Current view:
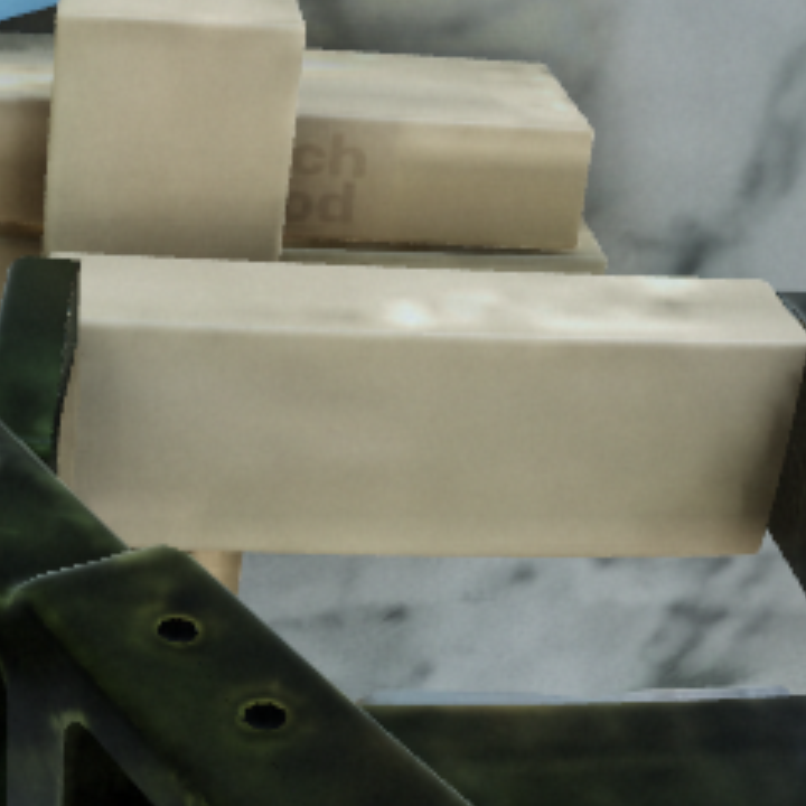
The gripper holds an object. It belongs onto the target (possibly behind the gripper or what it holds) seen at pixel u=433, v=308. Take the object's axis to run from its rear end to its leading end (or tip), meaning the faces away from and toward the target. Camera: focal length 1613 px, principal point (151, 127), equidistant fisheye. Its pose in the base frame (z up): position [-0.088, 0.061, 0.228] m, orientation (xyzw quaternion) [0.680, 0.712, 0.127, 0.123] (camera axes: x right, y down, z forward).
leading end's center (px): (407, 376)
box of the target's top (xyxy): [252, 245, 612, 367]
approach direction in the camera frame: [0.00, -0.35, 0.94]
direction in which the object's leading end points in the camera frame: [0.01, -0.33, 0.94]
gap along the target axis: 0.023 m
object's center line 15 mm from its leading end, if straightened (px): (428, 452)
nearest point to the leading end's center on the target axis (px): (467, 408)
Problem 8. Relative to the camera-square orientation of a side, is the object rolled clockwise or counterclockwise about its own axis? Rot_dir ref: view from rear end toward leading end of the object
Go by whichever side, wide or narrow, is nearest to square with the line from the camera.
clockwise
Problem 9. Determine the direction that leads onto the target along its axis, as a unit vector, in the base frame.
[0.00, 0.00, -1.00]
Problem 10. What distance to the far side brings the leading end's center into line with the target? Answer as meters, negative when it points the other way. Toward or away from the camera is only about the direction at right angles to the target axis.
+0.006
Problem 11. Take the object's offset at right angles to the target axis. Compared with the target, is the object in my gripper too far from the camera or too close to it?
It's too close to the camera.
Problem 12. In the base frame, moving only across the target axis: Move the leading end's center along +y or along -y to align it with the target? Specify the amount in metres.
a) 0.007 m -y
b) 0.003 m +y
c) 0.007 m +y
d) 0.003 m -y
c
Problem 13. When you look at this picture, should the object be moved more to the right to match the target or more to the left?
right
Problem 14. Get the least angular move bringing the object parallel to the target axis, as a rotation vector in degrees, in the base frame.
[0, 1, 0]
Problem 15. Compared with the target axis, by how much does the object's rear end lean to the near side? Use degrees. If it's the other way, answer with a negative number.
+1
